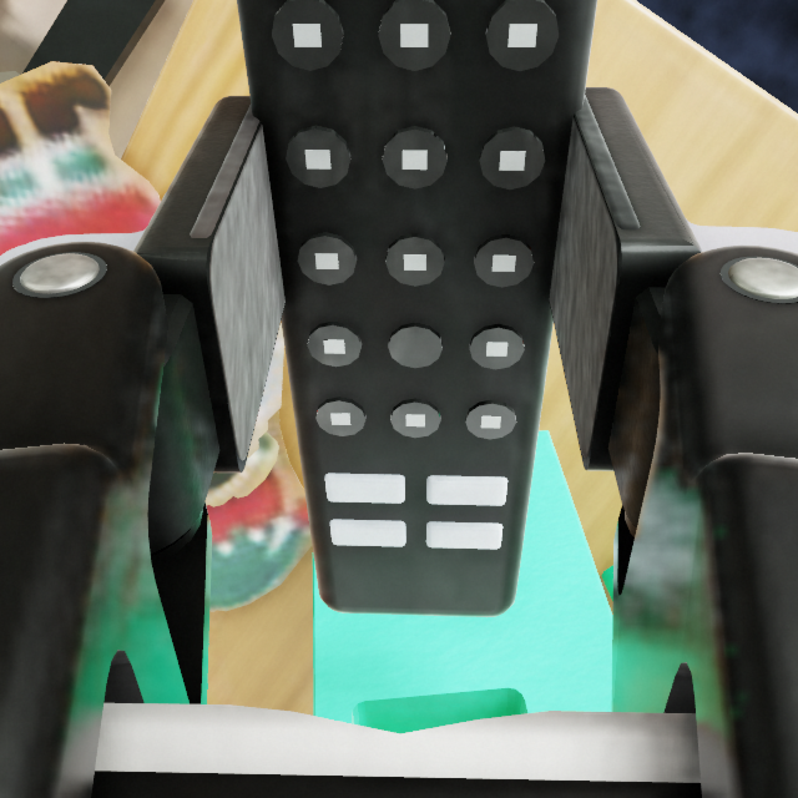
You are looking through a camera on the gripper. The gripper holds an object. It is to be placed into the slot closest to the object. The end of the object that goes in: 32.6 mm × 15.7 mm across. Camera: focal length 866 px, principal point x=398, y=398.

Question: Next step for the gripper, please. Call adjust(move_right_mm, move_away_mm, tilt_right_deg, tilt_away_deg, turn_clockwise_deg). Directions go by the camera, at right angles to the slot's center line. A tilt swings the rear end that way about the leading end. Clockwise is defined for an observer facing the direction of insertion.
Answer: adjust(3.9, -9.2, -1, 6, -7)
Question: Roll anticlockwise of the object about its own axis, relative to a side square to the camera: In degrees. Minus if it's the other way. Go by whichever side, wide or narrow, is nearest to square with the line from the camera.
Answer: -2
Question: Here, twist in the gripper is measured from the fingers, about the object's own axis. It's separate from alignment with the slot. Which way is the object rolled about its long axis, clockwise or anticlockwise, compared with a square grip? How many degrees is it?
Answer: clockwise, 1 degree
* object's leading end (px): x=417, y=582
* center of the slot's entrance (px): x=441, y=733
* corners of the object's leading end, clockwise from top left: x=335, y=545, x=502, y=549, x=506, y=622, x=327, y=617
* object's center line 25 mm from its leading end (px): x=417, y=487
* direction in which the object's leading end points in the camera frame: [0.02, 0.73, 0.69]
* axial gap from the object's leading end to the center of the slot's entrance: 31.5 mm
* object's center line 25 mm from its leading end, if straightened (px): x=414, y=475
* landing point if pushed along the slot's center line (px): x=420, y=689
